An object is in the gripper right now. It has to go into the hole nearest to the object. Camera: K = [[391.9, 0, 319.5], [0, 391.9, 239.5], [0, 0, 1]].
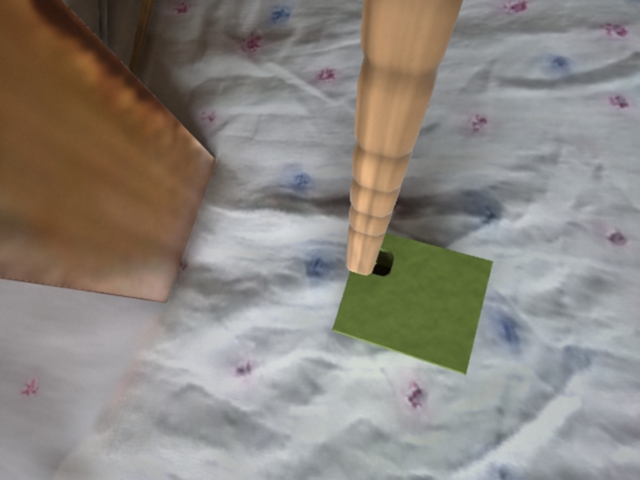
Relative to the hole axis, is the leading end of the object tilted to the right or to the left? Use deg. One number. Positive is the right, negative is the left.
-7
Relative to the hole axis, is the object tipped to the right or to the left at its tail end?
right
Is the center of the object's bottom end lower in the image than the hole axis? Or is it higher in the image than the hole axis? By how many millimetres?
lower, 2.4 mm
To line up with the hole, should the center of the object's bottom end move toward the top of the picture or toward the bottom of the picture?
up
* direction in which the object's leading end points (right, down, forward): [0.04, 0.33, 0.94]
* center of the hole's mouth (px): (379, 261)
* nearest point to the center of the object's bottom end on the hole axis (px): (378, 250)
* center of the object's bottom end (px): (361, 260)
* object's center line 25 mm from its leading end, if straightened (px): (353, 237)
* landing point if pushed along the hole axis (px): (364, 270)
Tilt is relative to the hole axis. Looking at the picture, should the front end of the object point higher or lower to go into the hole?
higher
